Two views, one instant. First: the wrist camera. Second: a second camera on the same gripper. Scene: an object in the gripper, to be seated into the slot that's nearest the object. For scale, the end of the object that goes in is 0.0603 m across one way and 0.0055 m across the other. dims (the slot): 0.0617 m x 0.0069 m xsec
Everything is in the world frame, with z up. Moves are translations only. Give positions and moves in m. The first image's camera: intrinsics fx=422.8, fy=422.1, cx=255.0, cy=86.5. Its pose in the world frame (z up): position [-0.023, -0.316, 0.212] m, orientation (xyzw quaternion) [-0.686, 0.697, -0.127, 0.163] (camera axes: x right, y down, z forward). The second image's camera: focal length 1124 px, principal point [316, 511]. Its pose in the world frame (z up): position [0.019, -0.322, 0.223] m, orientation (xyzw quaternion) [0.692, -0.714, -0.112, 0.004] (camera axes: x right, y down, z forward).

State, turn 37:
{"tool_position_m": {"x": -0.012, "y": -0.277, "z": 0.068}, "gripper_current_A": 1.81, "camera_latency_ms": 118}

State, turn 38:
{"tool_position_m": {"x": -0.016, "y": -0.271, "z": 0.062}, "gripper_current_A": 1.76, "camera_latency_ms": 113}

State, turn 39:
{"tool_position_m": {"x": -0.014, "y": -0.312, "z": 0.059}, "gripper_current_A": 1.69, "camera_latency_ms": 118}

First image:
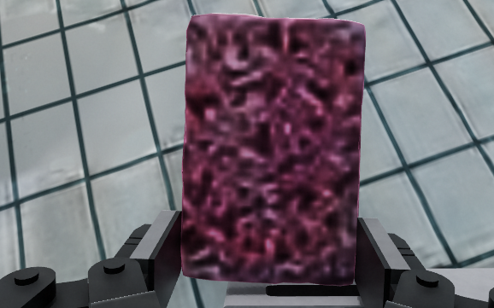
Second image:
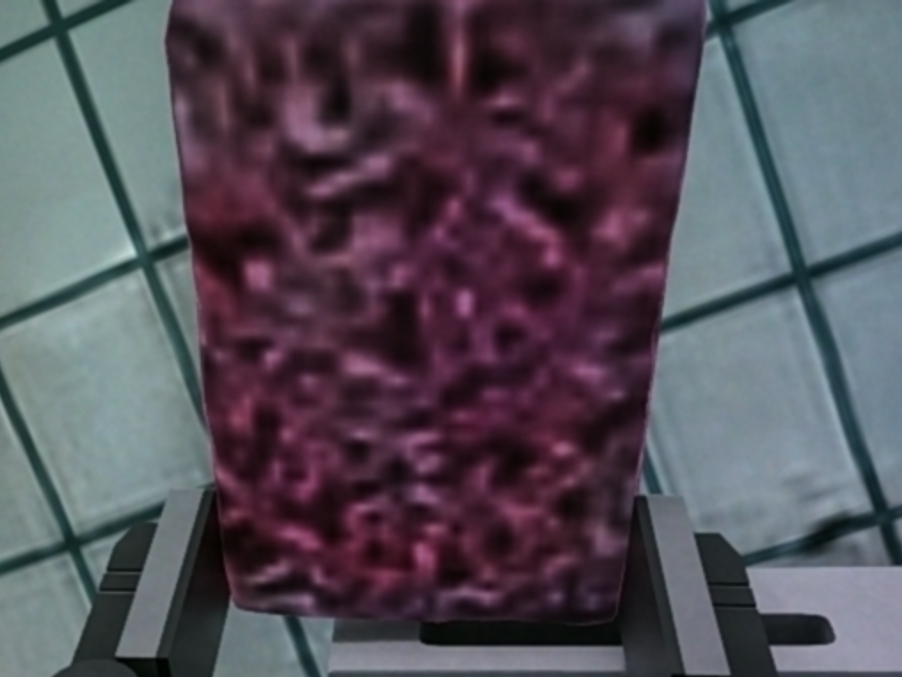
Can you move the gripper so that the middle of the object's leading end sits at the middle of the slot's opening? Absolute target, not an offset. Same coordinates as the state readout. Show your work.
Now at {"x": -0.014, "y": -0.312, "z": 0.059}
Move by {"x": -0.003, "y": -0.030, "z": -0.001}
x: -0.014 - 0.003 = -0.017
y: -0.312 - 0.030 = -0.342
z: 0.059 - 0.001 = 0.058
Answer: {"x": -0.017, "y": -0.342, "z": 0.058}
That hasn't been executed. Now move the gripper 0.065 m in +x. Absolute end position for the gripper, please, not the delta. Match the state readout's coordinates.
{"x": 0.051, "y": -0.312, "z": 0.059}
